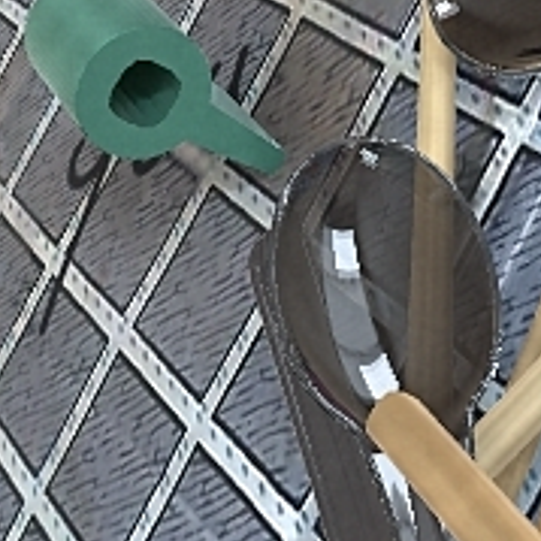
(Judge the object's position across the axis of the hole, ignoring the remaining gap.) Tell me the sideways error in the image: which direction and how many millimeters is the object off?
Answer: Left, 5 mm
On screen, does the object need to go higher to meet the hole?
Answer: No
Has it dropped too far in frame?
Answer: No
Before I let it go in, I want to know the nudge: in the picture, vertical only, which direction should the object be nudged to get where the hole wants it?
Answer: Down
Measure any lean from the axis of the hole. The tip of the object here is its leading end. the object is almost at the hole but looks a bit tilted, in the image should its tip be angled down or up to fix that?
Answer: its tip should be angled up.
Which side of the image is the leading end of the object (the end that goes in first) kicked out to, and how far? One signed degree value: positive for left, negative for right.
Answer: -2°
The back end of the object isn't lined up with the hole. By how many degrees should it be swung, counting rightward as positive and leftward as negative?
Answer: +2°
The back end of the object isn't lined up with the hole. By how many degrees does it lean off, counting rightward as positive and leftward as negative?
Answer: -2°
